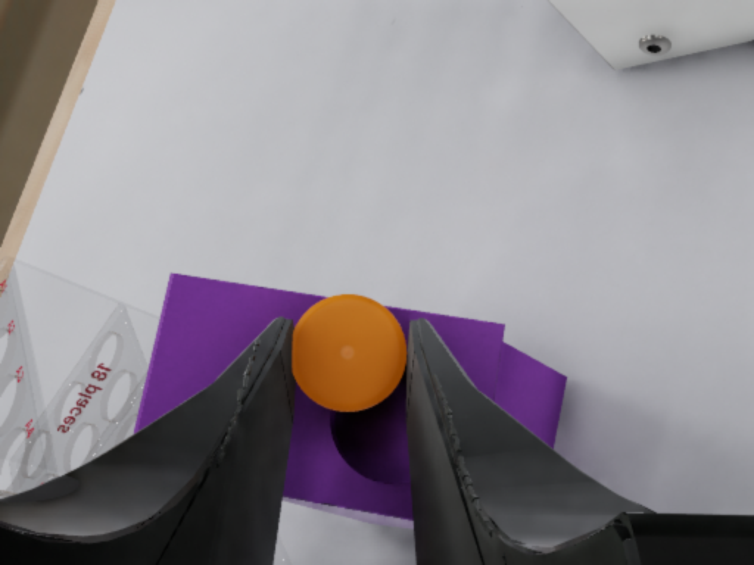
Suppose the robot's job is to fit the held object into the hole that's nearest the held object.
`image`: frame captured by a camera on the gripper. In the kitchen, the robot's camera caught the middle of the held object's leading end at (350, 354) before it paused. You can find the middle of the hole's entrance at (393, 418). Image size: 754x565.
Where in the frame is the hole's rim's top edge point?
(392, 355)
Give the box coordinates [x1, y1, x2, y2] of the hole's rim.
[330, 355, 457, 483]
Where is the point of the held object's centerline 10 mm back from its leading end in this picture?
(347, 352)
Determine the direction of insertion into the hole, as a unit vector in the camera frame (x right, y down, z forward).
[0.08, 0.22, 0.97]
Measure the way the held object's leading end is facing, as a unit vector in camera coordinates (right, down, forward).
[0.02, 0.12, 0.99]
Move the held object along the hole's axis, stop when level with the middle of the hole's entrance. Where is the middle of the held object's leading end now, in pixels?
(351, 355)
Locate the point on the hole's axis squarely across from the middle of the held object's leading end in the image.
(392, 417)
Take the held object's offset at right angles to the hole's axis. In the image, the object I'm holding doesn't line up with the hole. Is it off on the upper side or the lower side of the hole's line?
upper
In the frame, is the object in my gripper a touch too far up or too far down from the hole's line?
up
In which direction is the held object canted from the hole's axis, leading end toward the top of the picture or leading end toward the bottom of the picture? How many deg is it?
Up, 6°
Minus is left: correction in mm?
7.9 mm
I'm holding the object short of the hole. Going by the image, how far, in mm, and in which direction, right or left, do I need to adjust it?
7.9 mm, right
